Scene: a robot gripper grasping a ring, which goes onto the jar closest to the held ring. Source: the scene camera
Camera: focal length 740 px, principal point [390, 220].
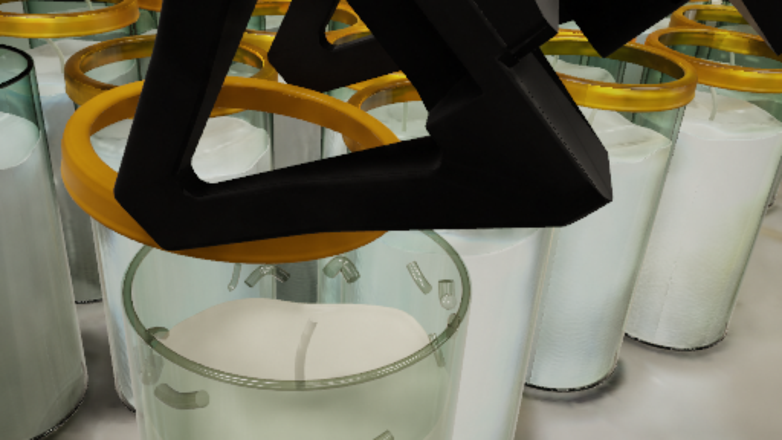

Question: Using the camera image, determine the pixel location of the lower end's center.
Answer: [243, 171]

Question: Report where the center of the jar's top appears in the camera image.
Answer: [301, 270]

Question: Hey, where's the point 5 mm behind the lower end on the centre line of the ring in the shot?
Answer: [245, 151]

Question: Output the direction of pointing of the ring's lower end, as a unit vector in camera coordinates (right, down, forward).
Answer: [-0.17, 0.86, 0.49]

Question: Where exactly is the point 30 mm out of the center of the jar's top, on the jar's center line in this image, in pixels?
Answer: [302, 132]

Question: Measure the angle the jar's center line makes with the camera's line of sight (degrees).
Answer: 57

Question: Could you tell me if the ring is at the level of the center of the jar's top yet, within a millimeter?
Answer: No

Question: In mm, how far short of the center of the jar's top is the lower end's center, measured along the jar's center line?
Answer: 9.2 mm

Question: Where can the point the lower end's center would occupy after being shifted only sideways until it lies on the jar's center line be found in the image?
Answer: [301, 230]

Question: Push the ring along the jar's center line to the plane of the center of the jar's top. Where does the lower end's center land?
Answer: [244, 207]

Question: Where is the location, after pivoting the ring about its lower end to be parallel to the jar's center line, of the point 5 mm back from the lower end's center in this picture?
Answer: [242, 150]

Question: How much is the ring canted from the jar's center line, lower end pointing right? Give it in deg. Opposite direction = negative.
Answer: -6

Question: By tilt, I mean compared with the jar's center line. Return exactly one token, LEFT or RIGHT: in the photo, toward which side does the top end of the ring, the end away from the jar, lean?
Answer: RIGHT

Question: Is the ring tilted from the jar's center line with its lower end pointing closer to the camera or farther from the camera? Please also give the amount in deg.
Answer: 2 degrees farther

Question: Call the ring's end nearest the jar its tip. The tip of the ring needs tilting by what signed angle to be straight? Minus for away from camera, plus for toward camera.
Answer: +2°

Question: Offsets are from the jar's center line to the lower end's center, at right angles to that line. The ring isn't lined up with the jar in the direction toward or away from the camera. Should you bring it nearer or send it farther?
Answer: Nearer

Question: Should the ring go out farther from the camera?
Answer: No
